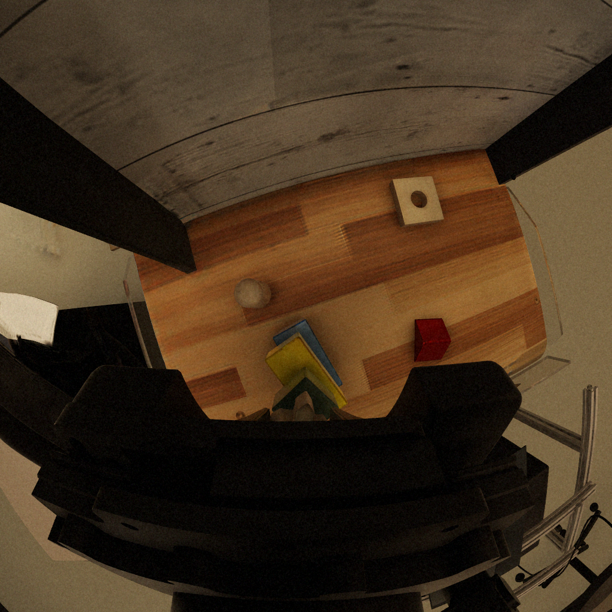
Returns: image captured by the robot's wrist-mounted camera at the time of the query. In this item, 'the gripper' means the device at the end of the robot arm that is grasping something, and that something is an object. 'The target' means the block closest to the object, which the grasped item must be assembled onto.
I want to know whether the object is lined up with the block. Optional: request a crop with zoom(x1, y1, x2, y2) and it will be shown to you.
zoom(230, 340, 380, 490)
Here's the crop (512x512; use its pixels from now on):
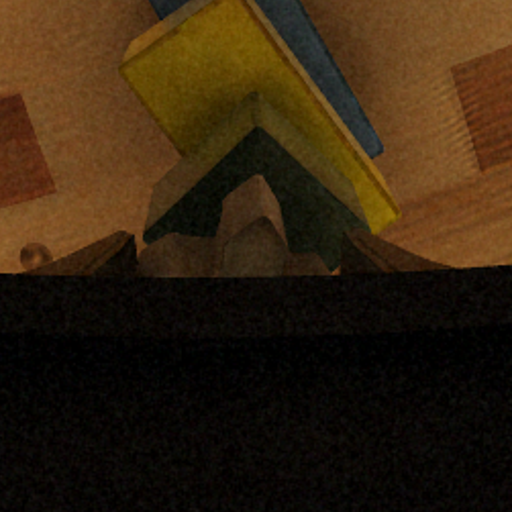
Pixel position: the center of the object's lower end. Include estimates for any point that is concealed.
(238, 268)
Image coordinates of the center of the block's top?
(258, 239)
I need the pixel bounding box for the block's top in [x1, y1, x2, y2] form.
[138, 125, 376, 343]
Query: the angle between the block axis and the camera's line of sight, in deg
21 degrees
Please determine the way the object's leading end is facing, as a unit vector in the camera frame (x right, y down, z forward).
[-0.03, 0.04, 1.00]
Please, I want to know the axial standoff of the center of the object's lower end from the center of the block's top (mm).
6.9 mm
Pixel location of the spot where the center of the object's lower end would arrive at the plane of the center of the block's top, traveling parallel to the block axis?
(237, 253)
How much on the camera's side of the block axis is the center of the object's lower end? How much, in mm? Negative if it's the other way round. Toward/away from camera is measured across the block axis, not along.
-2.3
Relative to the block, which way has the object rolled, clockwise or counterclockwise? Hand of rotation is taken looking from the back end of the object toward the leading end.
Clockwise
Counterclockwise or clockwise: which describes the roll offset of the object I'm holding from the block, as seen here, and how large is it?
Clockwise, 10°.
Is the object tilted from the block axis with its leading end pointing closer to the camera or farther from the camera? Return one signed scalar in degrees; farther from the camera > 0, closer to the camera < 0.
3
